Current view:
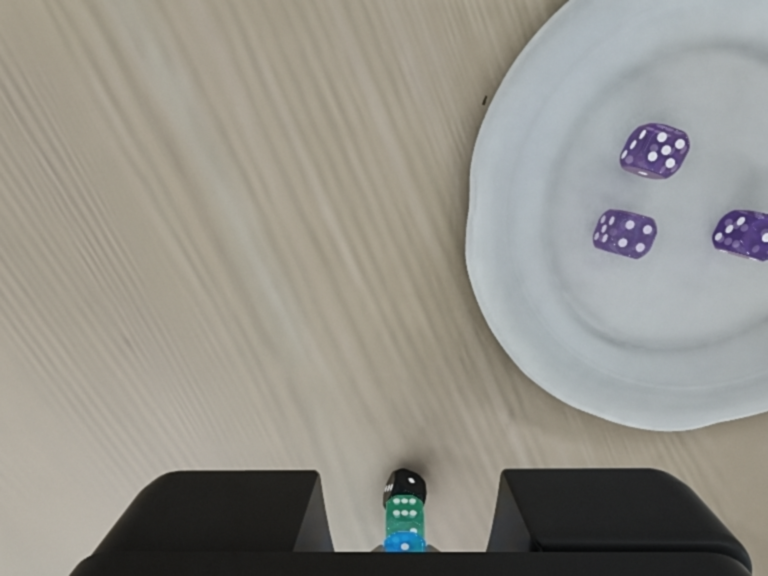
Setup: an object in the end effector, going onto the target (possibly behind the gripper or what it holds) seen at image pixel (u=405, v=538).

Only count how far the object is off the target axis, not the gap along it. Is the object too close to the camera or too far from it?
Too close
